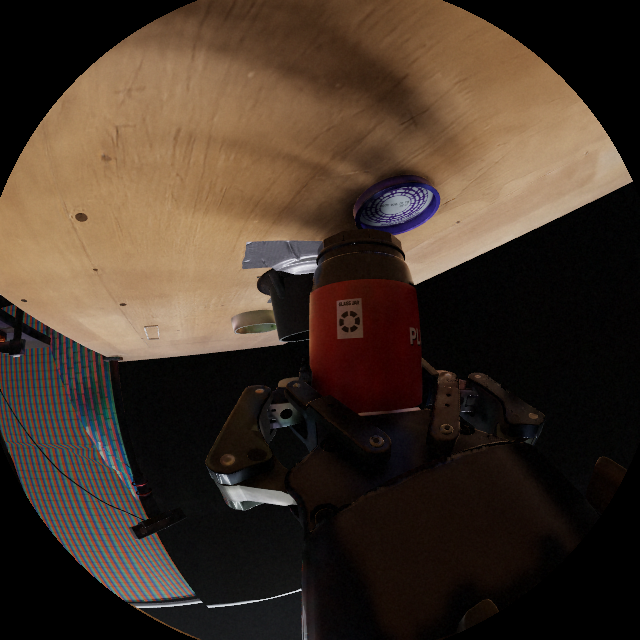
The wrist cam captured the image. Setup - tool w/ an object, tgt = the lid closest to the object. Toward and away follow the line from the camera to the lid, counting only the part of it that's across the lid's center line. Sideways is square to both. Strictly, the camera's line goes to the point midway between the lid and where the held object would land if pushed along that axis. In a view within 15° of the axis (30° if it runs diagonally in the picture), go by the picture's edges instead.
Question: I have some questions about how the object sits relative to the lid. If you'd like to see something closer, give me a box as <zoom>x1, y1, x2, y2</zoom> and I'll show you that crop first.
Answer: <zoom>190, 140, 500, 450</zoom>
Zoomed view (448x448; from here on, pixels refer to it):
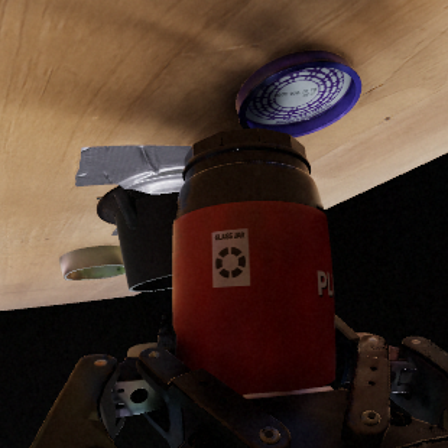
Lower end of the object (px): (245, 157)
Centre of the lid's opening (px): (301, 105)
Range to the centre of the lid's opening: 18.0 cm
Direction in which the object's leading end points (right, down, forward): [-0.01, -0.99, 0.17]
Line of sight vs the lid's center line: 59.8 degrees
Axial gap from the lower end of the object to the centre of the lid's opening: 18 mm
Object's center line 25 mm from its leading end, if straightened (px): (258, 203)
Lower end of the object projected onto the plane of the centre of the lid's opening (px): (235, 126)

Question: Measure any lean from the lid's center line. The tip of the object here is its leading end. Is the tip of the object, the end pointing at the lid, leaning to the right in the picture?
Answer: Yes

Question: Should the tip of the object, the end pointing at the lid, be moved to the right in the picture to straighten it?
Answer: No

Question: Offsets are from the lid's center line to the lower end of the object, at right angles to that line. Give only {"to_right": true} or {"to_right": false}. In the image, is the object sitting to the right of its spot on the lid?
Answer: {"to_right": false}

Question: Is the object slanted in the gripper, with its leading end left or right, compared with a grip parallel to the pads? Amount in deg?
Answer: 0.1 degrees right
